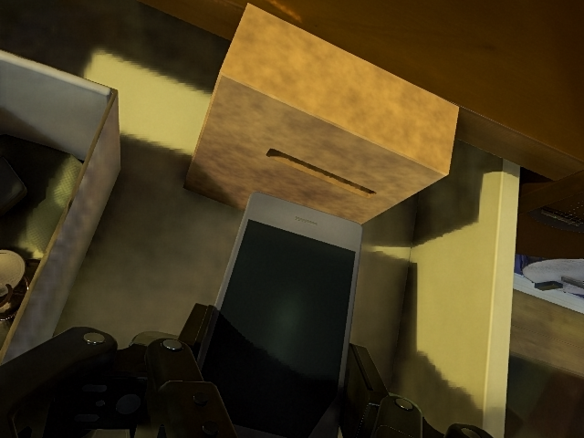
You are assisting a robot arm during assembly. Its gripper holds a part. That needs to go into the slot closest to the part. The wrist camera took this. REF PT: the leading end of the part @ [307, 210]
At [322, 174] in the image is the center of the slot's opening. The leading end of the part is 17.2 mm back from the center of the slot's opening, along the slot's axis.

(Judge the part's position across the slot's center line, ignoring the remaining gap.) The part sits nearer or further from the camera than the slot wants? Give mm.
Further, 4.3 mm.

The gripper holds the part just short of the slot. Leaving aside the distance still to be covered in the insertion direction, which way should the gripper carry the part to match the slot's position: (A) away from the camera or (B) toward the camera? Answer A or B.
B

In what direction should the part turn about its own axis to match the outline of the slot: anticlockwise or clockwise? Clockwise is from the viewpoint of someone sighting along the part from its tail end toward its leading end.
Clockwise

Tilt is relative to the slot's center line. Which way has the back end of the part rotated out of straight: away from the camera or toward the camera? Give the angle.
Toward the camera, 14°

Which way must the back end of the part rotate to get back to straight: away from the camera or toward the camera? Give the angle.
Away from the camera, 14°

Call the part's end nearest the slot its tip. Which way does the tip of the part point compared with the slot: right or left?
Left

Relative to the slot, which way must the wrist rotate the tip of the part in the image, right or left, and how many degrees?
Right, 3 degrees
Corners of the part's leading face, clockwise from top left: [254, 188], [363, 223], [356, 231], [251, 198]
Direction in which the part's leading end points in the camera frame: [0.19, -0.79, 0.59]
